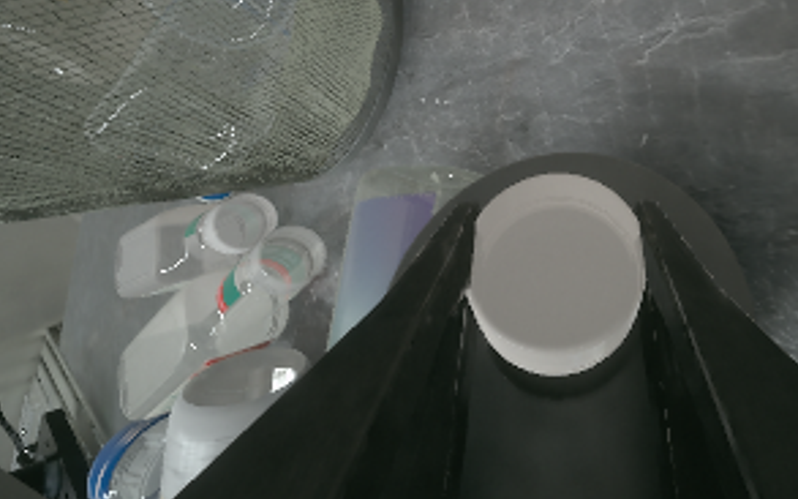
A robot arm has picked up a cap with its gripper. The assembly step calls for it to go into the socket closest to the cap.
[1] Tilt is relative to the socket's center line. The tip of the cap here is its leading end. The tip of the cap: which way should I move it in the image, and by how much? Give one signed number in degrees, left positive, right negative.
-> -4°

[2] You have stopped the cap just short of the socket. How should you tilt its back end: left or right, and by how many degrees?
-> Left, 4°
